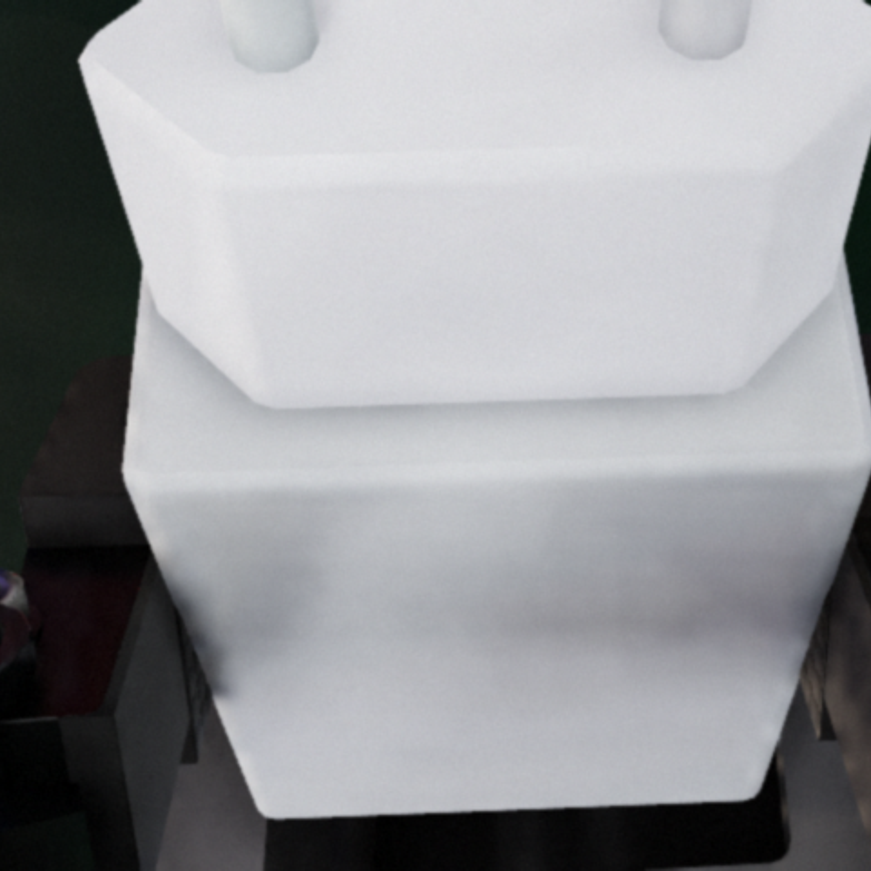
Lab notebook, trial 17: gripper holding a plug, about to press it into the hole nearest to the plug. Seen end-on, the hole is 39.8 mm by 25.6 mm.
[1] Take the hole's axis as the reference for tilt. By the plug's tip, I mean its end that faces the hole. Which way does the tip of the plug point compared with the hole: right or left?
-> Left

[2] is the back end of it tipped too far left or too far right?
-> right

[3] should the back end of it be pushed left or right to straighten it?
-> left

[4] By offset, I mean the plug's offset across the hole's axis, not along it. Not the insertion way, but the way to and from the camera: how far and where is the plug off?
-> 1.8 mm too far from the camera

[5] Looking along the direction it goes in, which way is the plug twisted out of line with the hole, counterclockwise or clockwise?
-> It's twisted 1.7° counterclockwise out of line.

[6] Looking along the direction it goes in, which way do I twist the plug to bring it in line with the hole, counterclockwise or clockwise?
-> Twist it 1.7° clockwise.

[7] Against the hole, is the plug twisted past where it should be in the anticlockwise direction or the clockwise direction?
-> anticlockwise

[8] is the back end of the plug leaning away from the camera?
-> no

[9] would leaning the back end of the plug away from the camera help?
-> yes

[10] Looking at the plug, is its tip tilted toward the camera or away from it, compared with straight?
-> away
